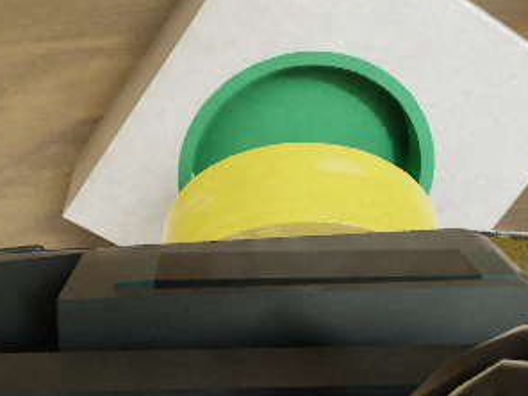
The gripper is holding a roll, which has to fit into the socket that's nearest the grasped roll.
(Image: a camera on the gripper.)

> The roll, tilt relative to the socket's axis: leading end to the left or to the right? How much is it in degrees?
Right, 11 degrees
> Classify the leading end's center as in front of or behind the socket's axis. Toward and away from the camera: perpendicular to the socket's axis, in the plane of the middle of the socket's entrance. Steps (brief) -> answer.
Leading end at (301, 238), socket at (308, 173)
Gap along the axis ≈ 34.5 mm
Pushed straight in, it lands at (281, 165)
Its miss has a component of 15.4 px toward the viewer
Scale that way ≈ 3.74 px/mm
Offset = 15.4 / 3.74 = 4.1 mm
Final answer: In front
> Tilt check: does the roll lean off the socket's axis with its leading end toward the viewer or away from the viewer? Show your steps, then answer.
Leading end at (301, 238)
10 mm back along its center line: (302, 279)
If it were straight, that would be at (308, 265)
The difference has a component of 13.8 px away from the viewer
At about 4.48 px/mm, that's 13.8 / 4.48 = 3.1 mm
Its rear end leans asin(3.1 / 10) = 18° that way, so its leading end points toward the viewer
Final answer: Toward
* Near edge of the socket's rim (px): (277, 68)
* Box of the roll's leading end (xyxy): [164, 142, 437, 318]
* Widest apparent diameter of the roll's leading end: 273 px
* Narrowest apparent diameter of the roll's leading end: 176 px
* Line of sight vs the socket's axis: 27 degrees
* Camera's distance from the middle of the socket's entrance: 20.7 cm
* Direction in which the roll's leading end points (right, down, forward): [-0.02, -0.63, 0.77]
